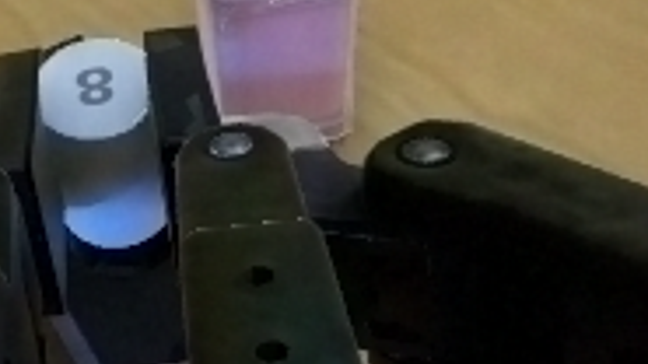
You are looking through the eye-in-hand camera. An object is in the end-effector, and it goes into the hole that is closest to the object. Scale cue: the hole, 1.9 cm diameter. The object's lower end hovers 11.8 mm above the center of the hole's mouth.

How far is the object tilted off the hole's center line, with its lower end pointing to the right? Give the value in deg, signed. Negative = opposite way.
0

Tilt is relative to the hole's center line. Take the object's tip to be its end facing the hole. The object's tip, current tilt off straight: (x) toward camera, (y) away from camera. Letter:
y

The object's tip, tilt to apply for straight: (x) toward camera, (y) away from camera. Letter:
x

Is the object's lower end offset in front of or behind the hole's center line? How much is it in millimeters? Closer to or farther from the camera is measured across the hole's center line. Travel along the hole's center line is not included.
3.4 mm in front

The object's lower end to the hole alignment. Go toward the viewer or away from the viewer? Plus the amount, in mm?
3.4 mm away
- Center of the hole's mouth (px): (126, 228)
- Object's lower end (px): (117, 197)
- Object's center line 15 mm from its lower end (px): (106, 141)
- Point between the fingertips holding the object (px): (102, 99)
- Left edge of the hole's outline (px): (68, 240)
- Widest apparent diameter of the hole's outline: 117 px
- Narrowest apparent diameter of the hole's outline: 89 px
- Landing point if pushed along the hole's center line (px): (127, 245)
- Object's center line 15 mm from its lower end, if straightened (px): (103, 129)
